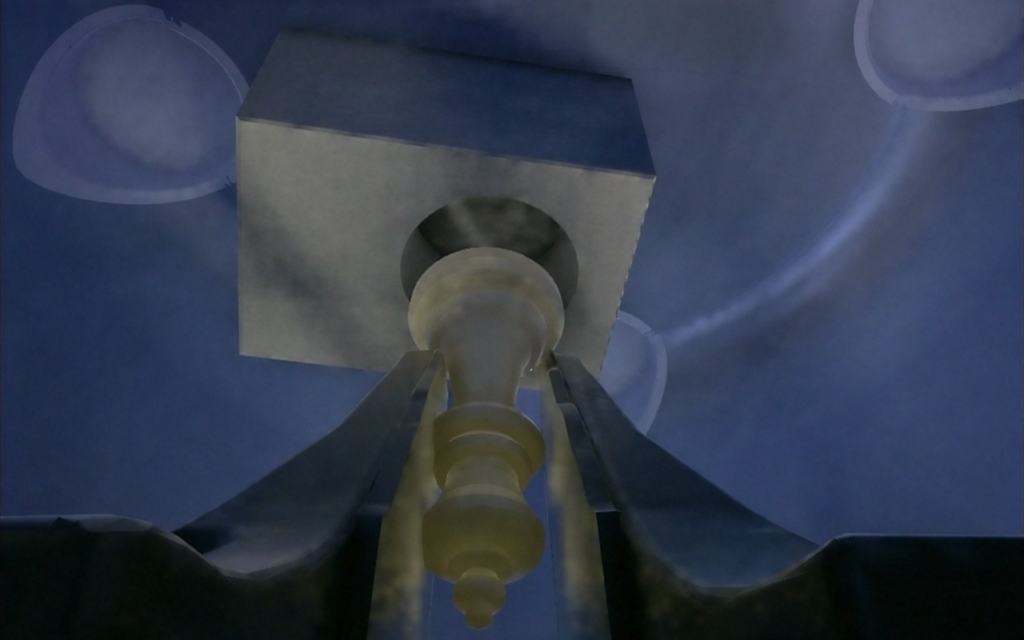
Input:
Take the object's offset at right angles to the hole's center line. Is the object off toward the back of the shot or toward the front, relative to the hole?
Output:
Toward the back

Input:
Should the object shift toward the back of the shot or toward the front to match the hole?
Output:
Toward the front

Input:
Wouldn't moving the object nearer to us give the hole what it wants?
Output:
Yes
